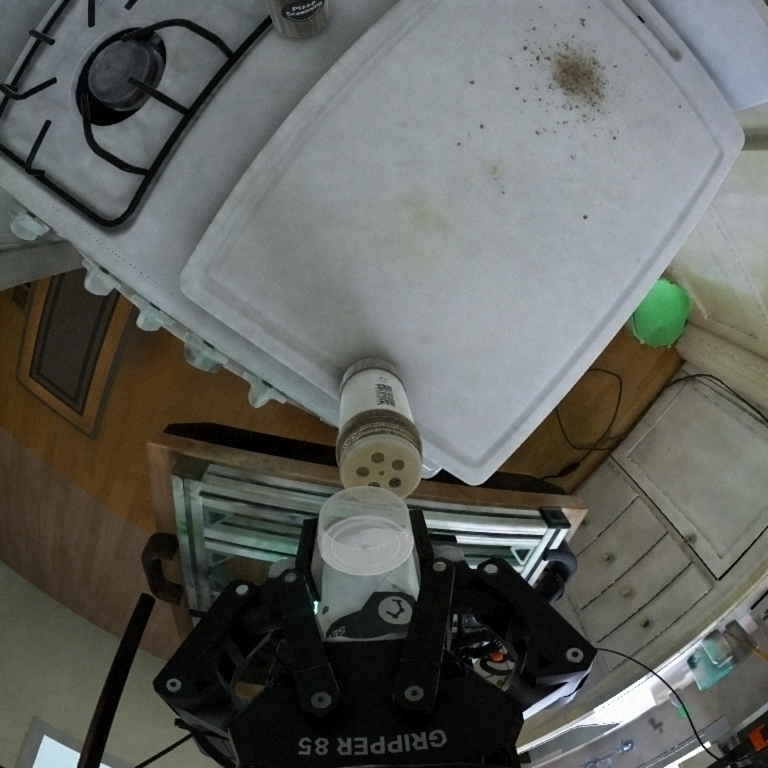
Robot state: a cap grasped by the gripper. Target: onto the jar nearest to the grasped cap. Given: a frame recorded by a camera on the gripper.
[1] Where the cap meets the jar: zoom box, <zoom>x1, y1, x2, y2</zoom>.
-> <zoom>210, 370, 440, 600</zoom>
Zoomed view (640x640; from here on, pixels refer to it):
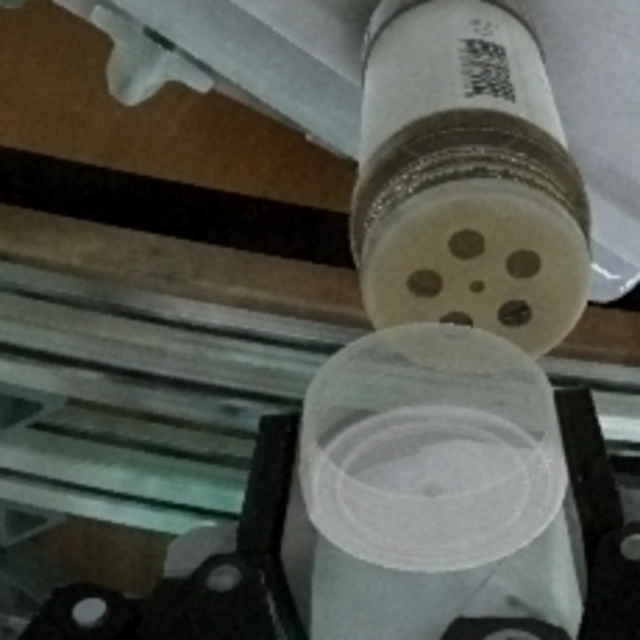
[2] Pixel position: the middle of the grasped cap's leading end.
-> [429, 417]
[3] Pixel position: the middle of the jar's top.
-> [477, 288]
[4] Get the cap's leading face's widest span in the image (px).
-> 251
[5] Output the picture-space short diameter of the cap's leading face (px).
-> 176
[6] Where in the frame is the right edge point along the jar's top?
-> [593, 277]
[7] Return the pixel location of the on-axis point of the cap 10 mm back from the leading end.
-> [431, 459]
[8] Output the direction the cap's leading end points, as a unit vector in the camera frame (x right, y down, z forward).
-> [-0.07, -0.42, 0.90]
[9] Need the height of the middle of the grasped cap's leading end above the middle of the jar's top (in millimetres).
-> 8.0
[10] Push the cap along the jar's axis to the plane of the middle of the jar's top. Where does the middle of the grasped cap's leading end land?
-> [428, 388]
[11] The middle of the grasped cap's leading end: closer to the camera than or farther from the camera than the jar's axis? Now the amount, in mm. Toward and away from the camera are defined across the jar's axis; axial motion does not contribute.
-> 21.4 mm farther
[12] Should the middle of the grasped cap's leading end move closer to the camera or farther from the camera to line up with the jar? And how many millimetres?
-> 21.4 mm closer
